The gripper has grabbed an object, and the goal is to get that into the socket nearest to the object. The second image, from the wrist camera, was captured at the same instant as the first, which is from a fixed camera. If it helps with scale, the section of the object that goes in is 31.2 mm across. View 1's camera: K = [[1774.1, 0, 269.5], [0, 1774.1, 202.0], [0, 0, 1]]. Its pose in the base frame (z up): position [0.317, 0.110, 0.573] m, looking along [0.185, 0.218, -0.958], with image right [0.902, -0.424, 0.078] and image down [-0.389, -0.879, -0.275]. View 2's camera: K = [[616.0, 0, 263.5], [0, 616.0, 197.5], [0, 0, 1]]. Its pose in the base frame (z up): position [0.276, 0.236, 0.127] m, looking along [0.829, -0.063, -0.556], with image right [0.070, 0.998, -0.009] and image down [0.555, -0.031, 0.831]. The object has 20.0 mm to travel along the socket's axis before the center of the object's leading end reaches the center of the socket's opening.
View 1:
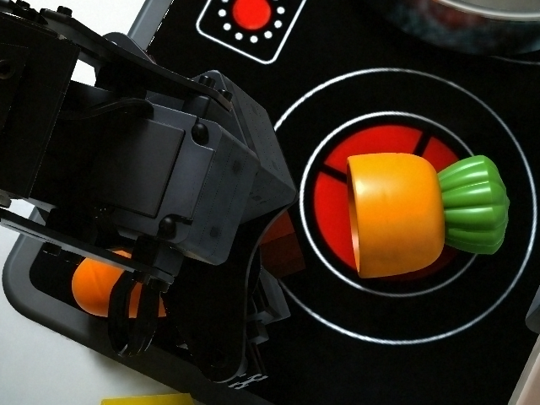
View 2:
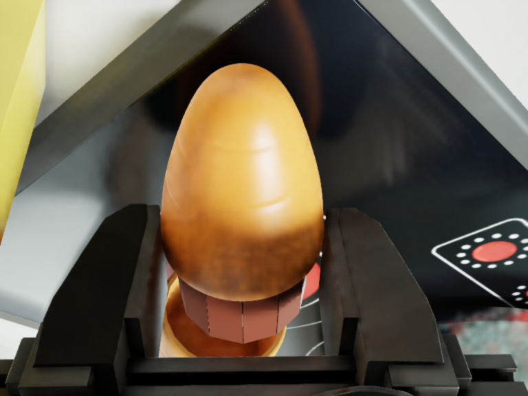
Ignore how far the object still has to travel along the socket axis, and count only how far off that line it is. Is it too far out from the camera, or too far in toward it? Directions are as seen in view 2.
Too far in toward the camera, 4 mm.
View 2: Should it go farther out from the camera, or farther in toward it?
Farther out from the camera, 4 mm.
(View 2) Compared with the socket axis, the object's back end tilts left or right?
Left
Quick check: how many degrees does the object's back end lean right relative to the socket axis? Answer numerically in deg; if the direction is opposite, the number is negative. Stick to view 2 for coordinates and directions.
-13
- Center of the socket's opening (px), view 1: (353,217)
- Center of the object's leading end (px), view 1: (287,219)
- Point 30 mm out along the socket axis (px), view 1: (255,227)
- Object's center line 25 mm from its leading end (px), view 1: (209,247)
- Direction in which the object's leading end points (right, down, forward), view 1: [0.94, -0.33, 0.06]
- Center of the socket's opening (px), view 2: (224,309)
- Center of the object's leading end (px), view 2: (242,286)
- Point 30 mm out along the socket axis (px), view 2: (251,252)
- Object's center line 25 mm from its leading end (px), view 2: (242,227)
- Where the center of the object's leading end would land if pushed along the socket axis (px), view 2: (225,322)
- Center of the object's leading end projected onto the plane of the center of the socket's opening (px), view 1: (353,213)
